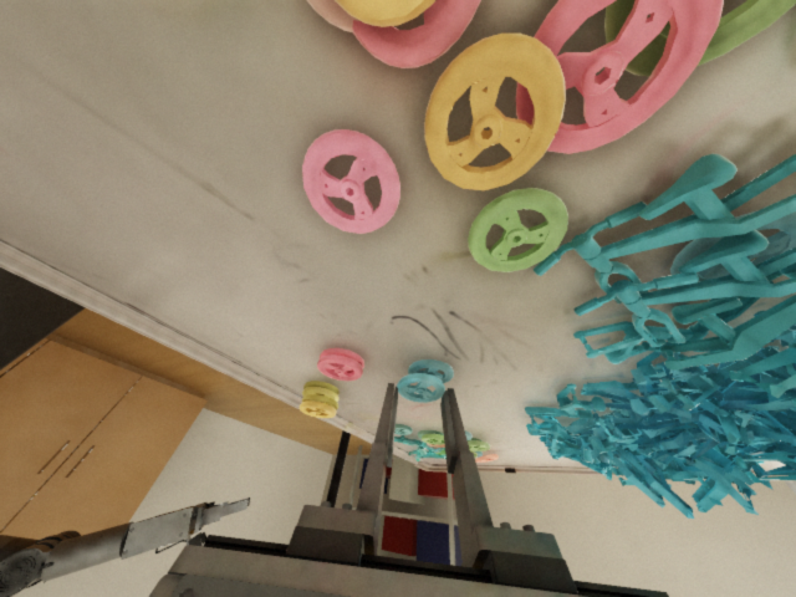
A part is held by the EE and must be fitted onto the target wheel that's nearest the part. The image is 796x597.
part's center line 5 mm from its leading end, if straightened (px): (420, 392)
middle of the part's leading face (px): (420, 385)

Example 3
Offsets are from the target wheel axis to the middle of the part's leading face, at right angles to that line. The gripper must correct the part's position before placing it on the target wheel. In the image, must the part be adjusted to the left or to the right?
To the right

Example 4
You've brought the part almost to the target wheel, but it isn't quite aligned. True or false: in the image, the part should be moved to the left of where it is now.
False

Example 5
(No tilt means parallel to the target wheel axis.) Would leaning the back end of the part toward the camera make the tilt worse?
Yes

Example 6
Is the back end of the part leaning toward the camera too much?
Yes
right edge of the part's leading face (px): (444, 386)
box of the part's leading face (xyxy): [397, 371, 444, 396]
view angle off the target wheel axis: 64.3°

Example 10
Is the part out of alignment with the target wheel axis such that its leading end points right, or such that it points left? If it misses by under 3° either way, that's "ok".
ok
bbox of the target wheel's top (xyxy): [408, 365, 453, 385]
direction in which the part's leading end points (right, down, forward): [0.09, -0.63, 0.77]
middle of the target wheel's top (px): (430, 376)
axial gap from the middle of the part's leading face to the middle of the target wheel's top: 6 mm
